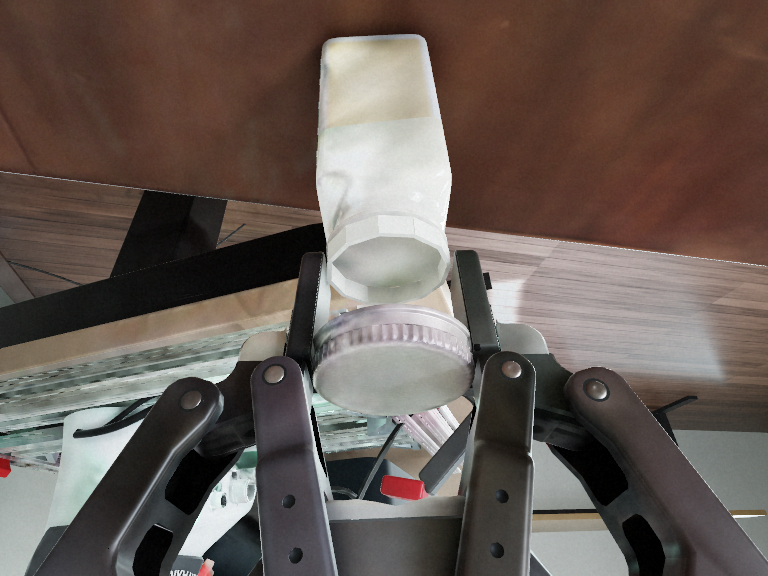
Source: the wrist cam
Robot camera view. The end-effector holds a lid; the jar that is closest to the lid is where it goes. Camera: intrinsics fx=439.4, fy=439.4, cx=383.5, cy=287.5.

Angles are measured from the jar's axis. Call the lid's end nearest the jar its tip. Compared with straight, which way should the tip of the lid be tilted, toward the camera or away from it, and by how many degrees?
Toward the camera, 5.2°

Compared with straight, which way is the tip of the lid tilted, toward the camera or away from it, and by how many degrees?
Away from the camera, 5.2°

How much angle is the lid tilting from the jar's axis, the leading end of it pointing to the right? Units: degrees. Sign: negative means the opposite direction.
+0.4

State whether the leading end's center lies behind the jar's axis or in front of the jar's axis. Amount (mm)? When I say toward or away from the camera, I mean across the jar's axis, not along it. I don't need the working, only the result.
0 mm
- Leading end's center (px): (391, 350)
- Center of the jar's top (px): (388, 273)
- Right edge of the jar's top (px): (450, 269)
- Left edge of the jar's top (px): (326, 277)
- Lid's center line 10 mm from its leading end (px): (393, 383)
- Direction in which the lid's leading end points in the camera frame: [-0.03, -0.78, 0.63]
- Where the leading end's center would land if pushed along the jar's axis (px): (387, 273)
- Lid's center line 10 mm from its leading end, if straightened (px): (393, 385)
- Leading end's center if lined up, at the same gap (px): (392, 350)
